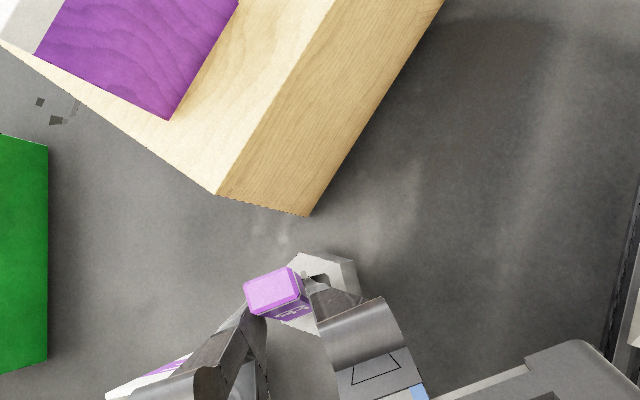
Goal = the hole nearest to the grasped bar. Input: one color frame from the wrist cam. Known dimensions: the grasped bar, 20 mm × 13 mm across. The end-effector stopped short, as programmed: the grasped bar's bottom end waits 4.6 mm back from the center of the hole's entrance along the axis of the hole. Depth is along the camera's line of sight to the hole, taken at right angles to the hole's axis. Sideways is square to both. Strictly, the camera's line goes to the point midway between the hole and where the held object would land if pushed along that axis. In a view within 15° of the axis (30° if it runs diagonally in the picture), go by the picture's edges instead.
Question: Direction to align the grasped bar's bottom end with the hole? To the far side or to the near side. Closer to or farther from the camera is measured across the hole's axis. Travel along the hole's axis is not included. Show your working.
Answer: Leading end at x=300, y=304, hole at x=310, y=293
Gap along the axis ≈ 4.6 mm
Pushed straight in, it lands at x=303, y=303
Its miss has a component of 10.1 px to the far side
Scale that way ≈ 1.8 px/mm
Offset = 10.1 / 1.8 = 5.6 mm
Answer: Near side

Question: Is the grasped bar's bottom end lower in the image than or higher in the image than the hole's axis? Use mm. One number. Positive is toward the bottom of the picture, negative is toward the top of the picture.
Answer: 2.9

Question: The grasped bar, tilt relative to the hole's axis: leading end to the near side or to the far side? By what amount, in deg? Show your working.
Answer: Leading end at x=300, y=304
50 mm back along its center line: x=278, y=293
If it were straight, that would be at x=266, y=321
The difference has a component of 20.4 px to the near side
At about 2.32 px/mm, that's 20.4 / 2.32 = 8.8 mm
Its tail end leans asin(8.8 / 50) = 10° that way, so its leading end points to the far side
Answer: Far side, 10°

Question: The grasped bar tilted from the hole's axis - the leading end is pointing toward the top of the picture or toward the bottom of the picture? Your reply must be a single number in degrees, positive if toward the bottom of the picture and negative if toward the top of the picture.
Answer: 9

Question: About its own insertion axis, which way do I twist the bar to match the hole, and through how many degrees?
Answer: Clockwise, through 8 degrees.

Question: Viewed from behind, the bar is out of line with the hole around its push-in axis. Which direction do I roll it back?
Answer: Clockwise
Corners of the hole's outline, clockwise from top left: x=285, y=282, x=327, y=272, x=335, y=305, x=292, y=315
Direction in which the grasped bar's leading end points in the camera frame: [0.14, 0.32, 0.94]
